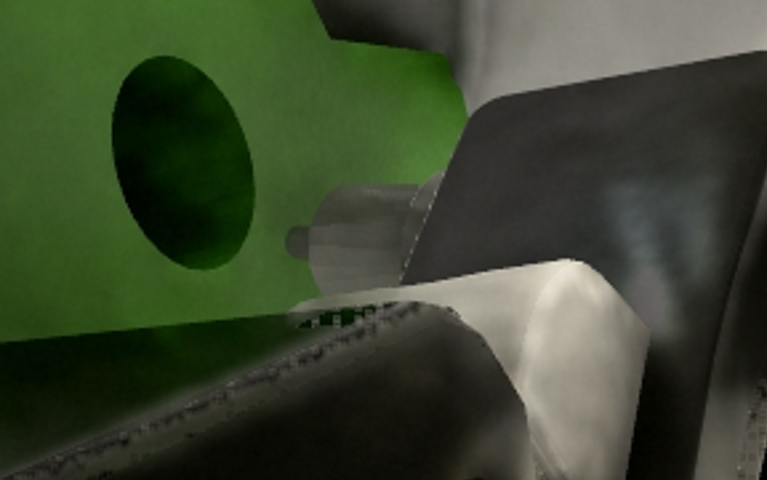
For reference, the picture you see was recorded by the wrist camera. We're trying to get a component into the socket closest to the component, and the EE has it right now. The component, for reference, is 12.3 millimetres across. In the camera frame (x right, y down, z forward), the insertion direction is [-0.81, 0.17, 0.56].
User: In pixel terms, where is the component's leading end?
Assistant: [289, 241]

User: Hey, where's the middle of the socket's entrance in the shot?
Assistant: [187, 162]

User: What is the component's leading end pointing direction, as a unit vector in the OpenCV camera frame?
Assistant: [-0.73, -0.07, 0.68]

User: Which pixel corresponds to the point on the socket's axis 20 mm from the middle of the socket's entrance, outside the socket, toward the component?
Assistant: [402, 101]

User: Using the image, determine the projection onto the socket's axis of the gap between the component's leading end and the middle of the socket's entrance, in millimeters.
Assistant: 3.3

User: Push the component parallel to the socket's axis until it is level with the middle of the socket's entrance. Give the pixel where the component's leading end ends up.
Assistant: [257, 249]

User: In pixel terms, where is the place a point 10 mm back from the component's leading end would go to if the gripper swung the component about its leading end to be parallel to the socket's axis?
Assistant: [392, 217]

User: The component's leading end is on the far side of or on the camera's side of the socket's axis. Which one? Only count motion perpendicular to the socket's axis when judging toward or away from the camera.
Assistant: Far side

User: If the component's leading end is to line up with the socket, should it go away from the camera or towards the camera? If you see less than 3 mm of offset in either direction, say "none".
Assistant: Towards

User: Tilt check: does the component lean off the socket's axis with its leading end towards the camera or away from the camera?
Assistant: Away

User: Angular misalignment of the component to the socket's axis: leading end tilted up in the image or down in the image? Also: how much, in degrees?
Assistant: 11 degrees up
